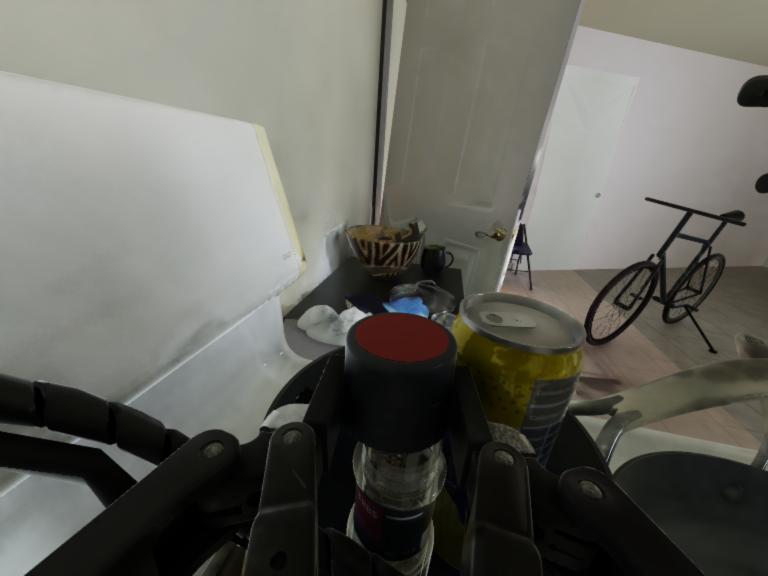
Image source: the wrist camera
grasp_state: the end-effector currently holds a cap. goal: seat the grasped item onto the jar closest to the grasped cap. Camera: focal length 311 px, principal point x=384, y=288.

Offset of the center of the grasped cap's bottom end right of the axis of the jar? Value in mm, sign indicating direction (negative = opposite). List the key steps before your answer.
Lower end at x=395, y=407, jar at x=402, y=437
Gap along the axis ≈ 15.3 mm
Pushed straight on, it lands at x=392, y=435
Its miss has a component of 10.3 px left
Scale that way ≈ 2.38 px/mm
Offset = 10.3 / 2.38 = 4.3 mm
Final answer: -4.3
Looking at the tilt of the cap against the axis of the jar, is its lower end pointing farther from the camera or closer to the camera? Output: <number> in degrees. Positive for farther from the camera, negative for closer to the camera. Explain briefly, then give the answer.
Lower end at x=395, y=407
30 mm back along its center line: x=401, y=343
If it were straight, that would be at x=402, y=344
The difference has a component of 1.0 px farther from the camera
At about 1.48 px/mm, that's 1.0 / 1.48 = 0.7 mm
Its upper end leans asin(0.7 / 30) = 1° that way, so its lower end points closer to the camera
Final answer: -1
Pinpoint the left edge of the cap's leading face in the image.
x=342, y=400
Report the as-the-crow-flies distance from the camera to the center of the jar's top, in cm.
14.6 cm
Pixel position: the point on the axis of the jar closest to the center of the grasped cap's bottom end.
x=405, y=409
